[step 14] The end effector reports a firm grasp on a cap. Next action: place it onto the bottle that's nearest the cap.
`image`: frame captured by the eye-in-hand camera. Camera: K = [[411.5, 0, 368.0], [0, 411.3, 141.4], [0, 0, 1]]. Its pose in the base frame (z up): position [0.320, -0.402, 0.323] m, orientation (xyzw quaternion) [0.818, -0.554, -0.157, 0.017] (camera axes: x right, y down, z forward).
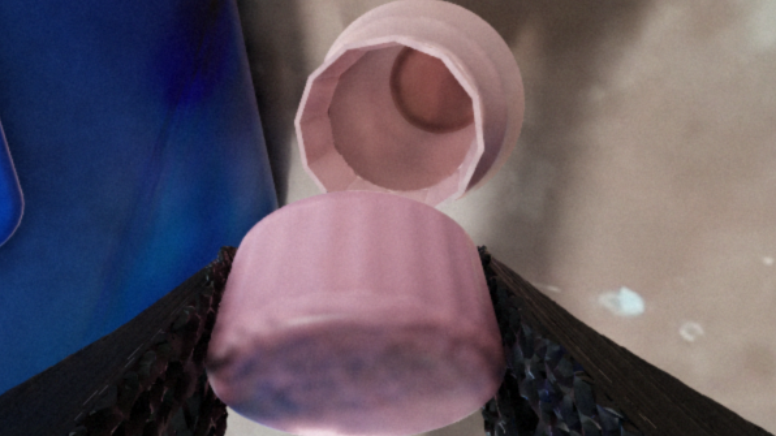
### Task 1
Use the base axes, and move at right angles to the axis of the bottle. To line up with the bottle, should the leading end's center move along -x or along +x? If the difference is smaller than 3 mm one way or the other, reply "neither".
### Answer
+x
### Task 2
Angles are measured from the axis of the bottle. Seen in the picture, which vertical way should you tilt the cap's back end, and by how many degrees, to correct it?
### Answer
Up, 26°
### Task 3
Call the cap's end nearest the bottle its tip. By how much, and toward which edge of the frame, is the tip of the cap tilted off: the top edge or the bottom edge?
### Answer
26° toward the top edge
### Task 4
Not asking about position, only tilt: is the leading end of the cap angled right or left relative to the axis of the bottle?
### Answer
Left
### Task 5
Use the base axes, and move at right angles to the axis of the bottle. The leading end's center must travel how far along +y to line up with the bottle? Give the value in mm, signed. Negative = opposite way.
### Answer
7
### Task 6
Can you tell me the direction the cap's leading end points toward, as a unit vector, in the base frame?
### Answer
[0.33, 0.36, -0.87]
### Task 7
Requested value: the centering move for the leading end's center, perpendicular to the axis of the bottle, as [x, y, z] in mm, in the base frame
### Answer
[27.2, 7.3, 0.0]
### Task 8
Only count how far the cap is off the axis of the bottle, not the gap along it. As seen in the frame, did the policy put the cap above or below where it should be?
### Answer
Below
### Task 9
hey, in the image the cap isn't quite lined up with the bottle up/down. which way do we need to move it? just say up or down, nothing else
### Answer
up
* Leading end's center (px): x=358, y=269
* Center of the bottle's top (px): x=384, y=135
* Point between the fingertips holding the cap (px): x=358, y=269
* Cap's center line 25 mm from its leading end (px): x=357, y=389
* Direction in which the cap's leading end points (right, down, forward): [-0.01, -0.61, 0.79]
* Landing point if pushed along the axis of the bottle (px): x=373, y=239
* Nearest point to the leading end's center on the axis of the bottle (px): x=369, y=148
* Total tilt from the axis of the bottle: 29°
